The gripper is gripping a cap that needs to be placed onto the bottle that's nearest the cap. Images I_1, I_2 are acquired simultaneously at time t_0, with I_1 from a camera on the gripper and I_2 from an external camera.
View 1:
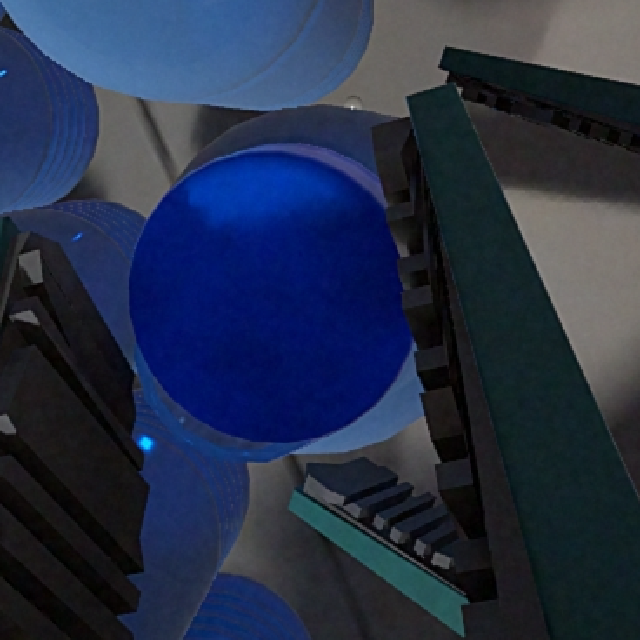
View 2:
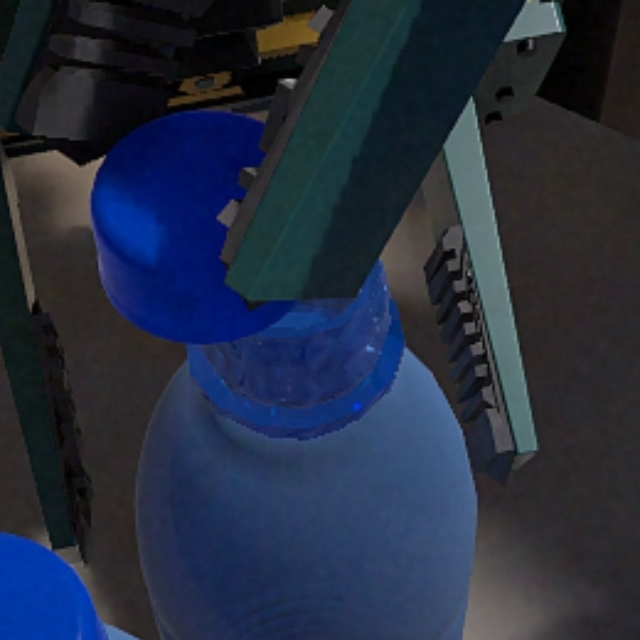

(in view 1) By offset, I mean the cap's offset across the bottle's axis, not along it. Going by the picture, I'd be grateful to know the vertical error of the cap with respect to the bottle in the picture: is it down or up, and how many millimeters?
Up, 8.9 mm
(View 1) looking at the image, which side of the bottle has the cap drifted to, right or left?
right
